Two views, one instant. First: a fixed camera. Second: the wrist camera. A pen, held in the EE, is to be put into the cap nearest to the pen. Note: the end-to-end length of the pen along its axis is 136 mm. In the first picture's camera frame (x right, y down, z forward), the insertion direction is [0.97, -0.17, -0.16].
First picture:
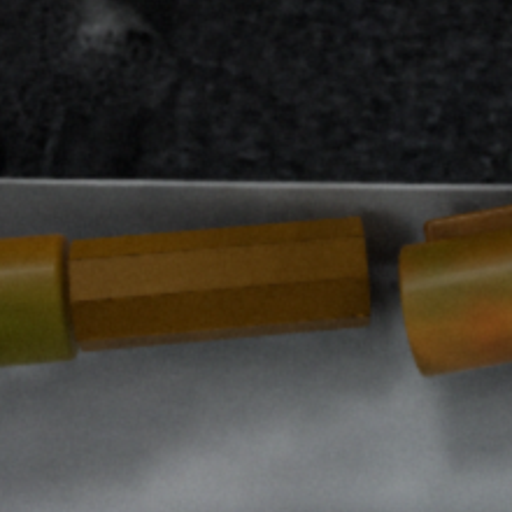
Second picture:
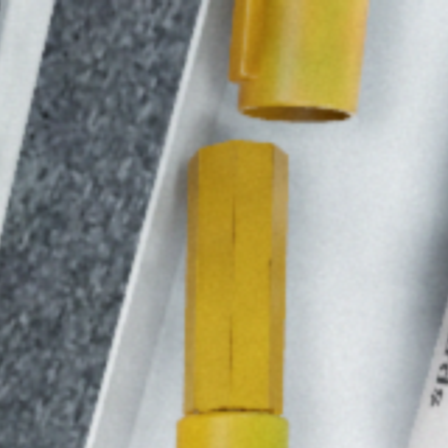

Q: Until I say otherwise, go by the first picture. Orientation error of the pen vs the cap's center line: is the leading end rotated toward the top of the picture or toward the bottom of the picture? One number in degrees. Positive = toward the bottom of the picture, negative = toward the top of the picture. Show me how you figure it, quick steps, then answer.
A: Leading end at (364, 271)
30 mm back along its center line: (122, 292)
If it were straight, that would be at (137, 310)
The difference has a component of 18.5 px toward the top of the picture
At about 7.97 px/mm, that's 18.5 / 7.97 = 2.3 mm
Its rear end leans asin(2.3 / 30) = 4° that way, so its leading end points toward the bottom of the picture
=> 4
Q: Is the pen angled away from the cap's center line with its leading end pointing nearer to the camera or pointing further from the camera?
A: further
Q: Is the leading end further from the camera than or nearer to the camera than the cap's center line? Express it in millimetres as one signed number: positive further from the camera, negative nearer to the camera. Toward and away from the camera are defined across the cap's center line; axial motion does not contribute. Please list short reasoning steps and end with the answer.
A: The first picture: leading end at (364, 271), cap at (413, 311)
The second picture: leading end at (238, 158), cap at (296, 114)
Let g be the gap along the axis, d the offset away from the first picture's camera, and s the offset downward in the first picture
s ≈ -5.9 mm
In the first picture it looks 5.2 mm out along the axis: 0.99 g - 0.17 d = 5.2
In the second picture it looks -7.2 mm across the axis (right is positive): -0.6 d + 0.8 s = -7.2
Solving: g = 6.0 mm, d = 4.1 mm
=> 4.1
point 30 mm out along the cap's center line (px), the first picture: (179, 350)
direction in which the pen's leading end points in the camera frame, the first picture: [0.99, -0.08, 0.09]
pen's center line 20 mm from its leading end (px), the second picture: (234, 303)
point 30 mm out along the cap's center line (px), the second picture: (270, 338)
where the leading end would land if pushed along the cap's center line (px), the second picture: (243, 112)
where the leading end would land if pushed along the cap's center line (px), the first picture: (411, 263)
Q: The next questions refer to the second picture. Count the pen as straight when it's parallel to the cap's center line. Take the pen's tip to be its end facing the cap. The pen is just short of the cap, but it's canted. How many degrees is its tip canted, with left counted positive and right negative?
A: +5°
